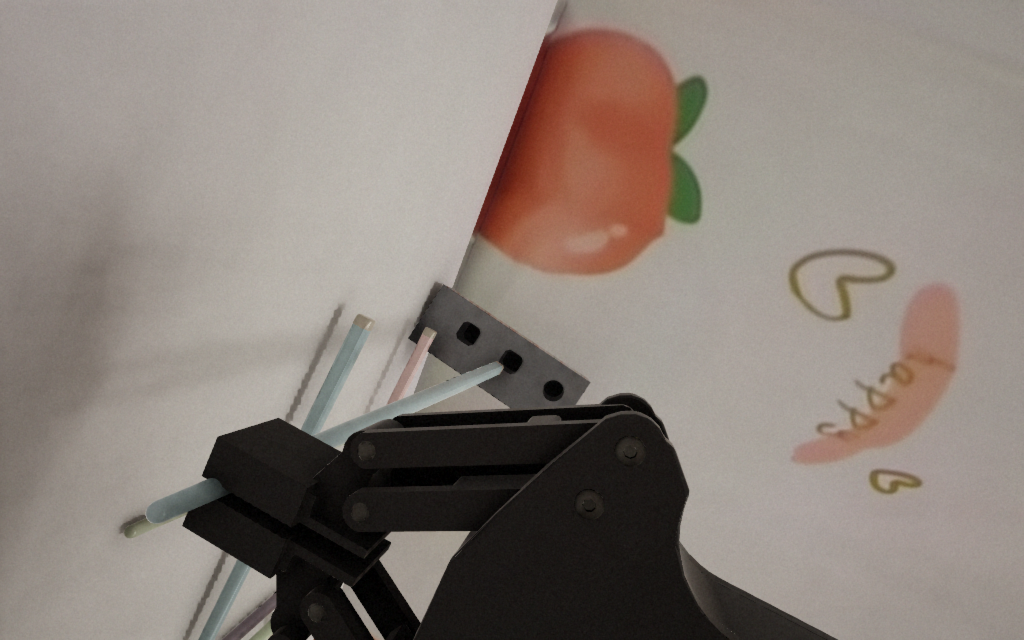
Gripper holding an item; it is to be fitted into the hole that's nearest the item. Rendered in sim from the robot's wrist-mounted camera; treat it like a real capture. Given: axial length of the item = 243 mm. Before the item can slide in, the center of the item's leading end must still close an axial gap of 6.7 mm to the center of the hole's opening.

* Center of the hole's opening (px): x=510, y=362
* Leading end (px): x=497, y=367
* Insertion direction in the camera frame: [0.08, 0.03, 1.00]
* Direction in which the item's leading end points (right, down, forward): [0.19, -0.01, 0.98]

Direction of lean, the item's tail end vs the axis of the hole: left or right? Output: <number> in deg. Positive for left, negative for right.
6

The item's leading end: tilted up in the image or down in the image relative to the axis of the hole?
Up

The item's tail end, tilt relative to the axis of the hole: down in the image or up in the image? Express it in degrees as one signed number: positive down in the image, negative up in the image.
2

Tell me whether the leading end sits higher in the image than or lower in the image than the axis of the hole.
Lower
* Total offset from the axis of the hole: 7.8 mm
